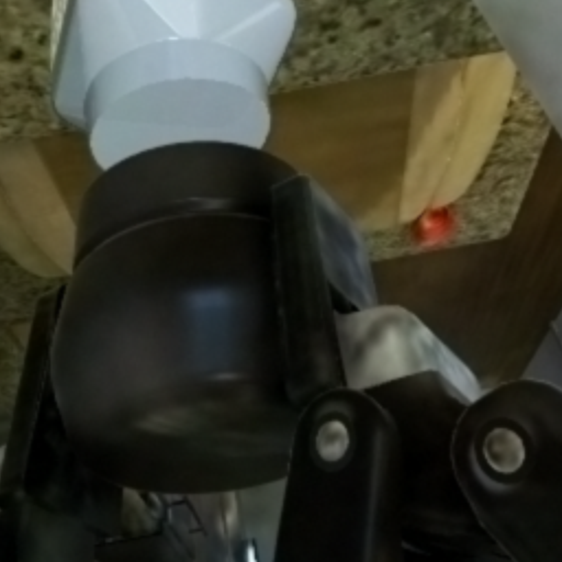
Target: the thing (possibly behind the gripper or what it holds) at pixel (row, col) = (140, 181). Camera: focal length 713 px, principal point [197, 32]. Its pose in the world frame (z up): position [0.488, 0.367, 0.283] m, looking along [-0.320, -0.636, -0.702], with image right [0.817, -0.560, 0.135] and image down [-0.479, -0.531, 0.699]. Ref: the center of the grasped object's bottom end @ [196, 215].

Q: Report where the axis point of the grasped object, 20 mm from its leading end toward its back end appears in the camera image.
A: [204, 310]
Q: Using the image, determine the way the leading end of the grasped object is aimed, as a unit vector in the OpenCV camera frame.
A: [-0.07, -0.65, 0.75]
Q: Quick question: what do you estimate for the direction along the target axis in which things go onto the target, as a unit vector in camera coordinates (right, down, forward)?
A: [-0.14, -0.70, 0.70]
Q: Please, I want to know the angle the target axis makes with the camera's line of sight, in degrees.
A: 54
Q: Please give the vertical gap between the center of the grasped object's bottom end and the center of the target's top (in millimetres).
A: 22.2
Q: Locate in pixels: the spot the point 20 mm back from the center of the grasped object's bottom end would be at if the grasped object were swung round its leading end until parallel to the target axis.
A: [211, 312]
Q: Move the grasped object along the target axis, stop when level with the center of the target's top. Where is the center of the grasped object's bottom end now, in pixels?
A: [183, 128]
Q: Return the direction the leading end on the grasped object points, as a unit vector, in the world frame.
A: [0.01, -0.09, -1.00]
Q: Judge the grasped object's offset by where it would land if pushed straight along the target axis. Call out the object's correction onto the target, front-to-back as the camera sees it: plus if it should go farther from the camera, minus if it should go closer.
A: +4.5 mm
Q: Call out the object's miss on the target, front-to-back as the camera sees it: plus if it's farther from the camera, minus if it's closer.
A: -4.5 mm
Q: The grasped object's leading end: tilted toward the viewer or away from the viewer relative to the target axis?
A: away
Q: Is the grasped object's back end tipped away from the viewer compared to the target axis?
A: no
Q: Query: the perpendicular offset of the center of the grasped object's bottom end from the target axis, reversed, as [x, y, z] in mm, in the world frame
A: [-3.0, -3.4, 0.0]
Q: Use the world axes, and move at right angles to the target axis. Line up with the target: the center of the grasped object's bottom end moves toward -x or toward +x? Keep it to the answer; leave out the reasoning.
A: -x
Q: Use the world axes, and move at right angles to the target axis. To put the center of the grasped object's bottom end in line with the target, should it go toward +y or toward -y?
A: -y
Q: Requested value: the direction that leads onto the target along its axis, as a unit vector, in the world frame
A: [0.00, 0.00, -1.00]
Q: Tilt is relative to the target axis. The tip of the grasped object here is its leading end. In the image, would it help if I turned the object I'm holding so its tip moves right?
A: No
